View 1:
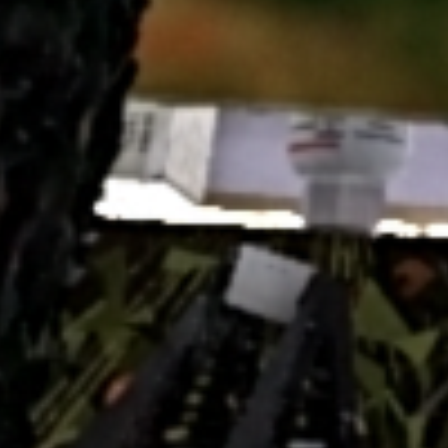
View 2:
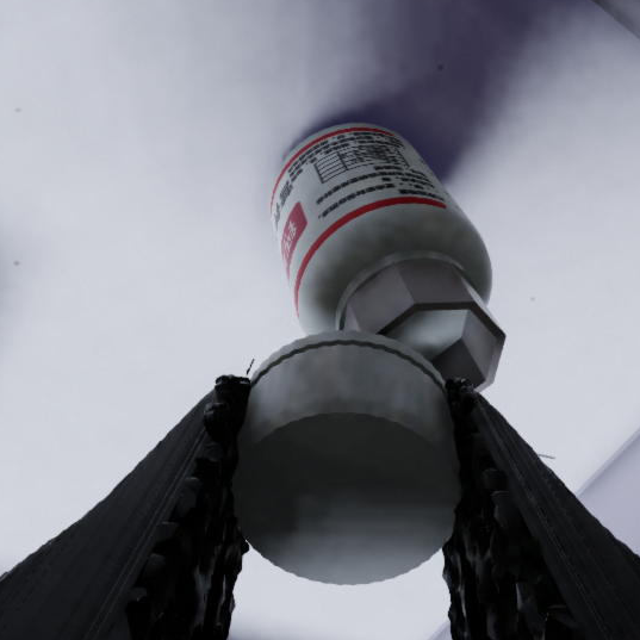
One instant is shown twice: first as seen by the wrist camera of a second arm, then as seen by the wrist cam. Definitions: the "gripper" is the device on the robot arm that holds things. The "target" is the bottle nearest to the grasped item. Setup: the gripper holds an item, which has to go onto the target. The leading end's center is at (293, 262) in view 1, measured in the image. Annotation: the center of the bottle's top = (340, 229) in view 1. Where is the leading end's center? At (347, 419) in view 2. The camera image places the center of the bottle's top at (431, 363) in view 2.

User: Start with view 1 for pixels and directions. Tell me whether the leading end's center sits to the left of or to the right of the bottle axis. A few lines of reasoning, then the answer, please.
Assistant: Leading end at (293, 262), bottle at (340, 229)
Gap along the axis ≈ 8.7 mm
Pushed straight on, it lands at (297, 230)
Its miss has a component of 42.5 px to the left
Scale that way ≈ 3.46 px/mm
Offset = 42.5 / 3.46 = 12.3 mm
Final answer: left

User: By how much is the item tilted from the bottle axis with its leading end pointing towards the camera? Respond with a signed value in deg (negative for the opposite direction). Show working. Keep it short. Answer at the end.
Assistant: If it were straight, the item would be seen about 85° from end-on
It's seen about 89° from end-on
Its tail end leans 89 - 85 = 4° further from the camera, so its leading end points nearer to the camera
Final answer: 4

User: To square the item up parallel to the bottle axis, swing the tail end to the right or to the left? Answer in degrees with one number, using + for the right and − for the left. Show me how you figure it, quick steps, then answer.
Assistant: Leading end at (293, 262)
10 mm back along its center line: (280, 297)
If it were straight, that would be at (288, 299)
The difference has a component of 8.6 px to the left
At about 3.51 px/mm, that's 8.6 / 3.51 = 2.5 mm
Its tail end leans asin(2.5 / 10) = 14° that way, so its leading end points to the right
Final answer: 14

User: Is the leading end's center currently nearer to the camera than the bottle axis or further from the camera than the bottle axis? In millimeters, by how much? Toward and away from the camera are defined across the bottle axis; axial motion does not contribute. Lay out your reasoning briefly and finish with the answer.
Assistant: View 1: leading end at (293, 262), bottle at (340, 229)
View 2: leading end at (347, 419), bottle at (431, 363)
Let g be the gap along the axis, d the offset away from view 1's camera, and s the offset to the right in view 1
s ≈ -12.3 mm
In view 1 it looks 9.6 mm out along the axis: 0.99 g + 0.11 d = 9.6
In view 2 it looks -14.1 mm across the axis (right is positive): -0.88 d + 0.48 s = -14.1
Solving: g = 8.7 mm, d = 9.3 mm
Final answer: further, 9.3 mm
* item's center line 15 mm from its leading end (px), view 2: (345, 502)
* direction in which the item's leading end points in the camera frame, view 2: [0.03, -0.40, 0.92]
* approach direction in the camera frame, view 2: [-0.21, -0.47, 0.86]
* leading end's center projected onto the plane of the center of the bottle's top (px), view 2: (334, 377)
